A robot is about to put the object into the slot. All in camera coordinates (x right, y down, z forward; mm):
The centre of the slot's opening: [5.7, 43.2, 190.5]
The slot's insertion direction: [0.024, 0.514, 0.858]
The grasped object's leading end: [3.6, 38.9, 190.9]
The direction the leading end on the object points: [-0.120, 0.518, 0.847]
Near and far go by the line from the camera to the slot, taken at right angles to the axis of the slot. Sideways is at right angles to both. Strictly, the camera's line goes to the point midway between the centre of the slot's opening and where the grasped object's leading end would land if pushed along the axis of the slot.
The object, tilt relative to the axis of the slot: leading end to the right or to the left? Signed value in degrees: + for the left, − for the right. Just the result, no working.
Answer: 8

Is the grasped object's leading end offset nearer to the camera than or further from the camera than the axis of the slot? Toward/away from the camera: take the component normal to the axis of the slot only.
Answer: further

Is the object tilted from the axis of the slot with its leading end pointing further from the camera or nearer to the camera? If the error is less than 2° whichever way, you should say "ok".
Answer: ok

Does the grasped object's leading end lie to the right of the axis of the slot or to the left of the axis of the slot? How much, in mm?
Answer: 2.1 mm left
